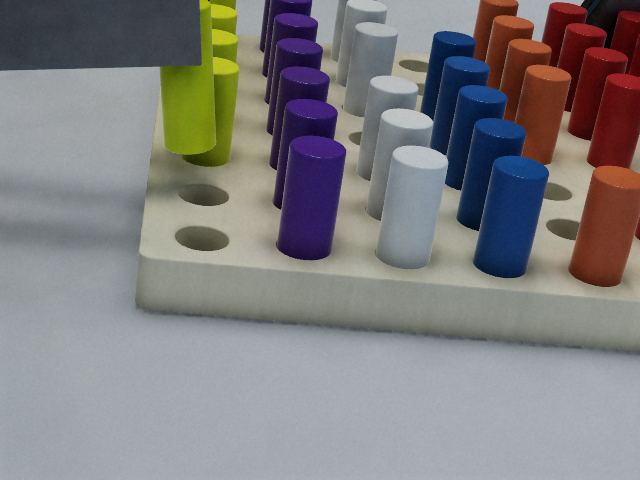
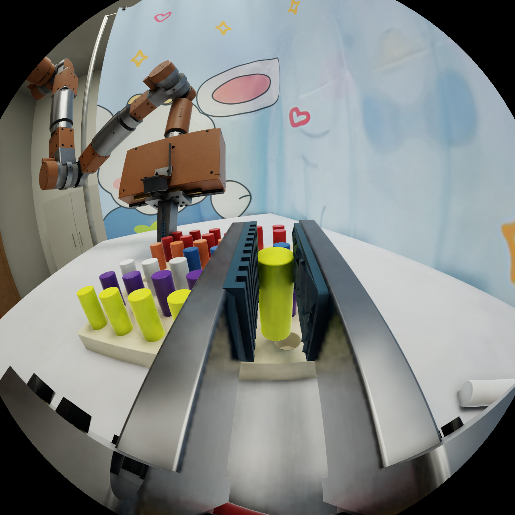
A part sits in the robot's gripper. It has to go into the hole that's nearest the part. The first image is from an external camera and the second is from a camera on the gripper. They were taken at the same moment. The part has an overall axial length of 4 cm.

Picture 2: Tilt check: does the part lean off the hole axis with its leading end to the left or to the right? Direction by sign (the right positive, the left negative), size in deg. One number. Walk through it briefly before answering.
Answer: Leading end at [276, 330]
30 mm back along its center line: [275, 278]
If it were straight, that would be at [274, 273]
The difference has a component of 0.9 px to the right
At about 2.52 px/mm, that's 0.9 / 2.52 = 0.4 mm
Its rear end leans asin(0.4 / 30) = 1° that way, so its leading end points to the left
So: -1

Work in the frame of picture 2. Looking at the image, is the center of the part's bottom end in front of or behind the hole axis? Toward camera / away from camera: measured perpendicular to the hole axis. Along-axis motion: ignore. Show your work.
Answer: Picture 2: leading end at [276, 330], hole at [287, 340]
Picture 1: leading end at [190, 144], hole at [203, 194]
Let g be the gap along the axis, d the offset away from picture 2's camera, and s the offset to the right in picture 2
s ≈ -5.7 mm
In picture 2 it looks 4.8 mm out along the axis: 0.72 g + 0.69 d + 0.03 s = 4.8
In picture 1 it looks -5.1 mm across the axis (right is positive): 1.0 d - 0.02 s = -5.1
Solving: g = 11.9 mm, d = -5.2 mm
So: In front

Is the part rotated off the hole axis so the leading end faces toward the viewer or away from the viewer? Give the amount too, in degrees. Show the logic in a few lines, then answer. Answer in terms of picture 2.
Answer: Leading end at [276, 330]
30 mm back along its center line: [275, 278]
If it were straight, that would be at [274, 273]
The difference has a component of 4.2 px toward the viewer
At about 1.09 px/mm, that's 4.2 / 1.09 = 3.9 mm
Its rear end leans asin(3.9 / 30) = 7° that way, so its leading end points away from the viewer
So: Away, 7°

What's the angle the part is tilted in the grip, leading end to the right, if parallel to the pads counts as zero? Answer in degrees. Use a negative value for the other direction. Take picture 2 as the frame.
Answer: 0

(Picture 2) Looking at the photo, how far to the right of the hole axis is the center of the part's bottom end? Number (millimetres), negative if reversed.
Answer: -5.7

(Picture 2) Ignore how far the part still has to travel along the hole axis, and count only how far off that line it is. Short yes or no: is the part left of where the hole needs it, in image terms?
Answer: Yes
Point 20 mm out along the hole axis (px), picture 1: [210, 127]
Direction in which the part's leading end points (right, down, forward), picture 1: [0.00, 0.89, 0.46]
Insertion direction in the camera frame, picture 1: [-0.13, 0.89, 0.45]
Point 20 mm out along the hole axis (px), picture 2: [288, 310]
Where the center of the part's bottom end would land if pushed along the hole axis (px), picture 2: [276, 347]
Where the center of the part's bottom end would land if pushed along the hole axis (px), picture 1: [186, 183]
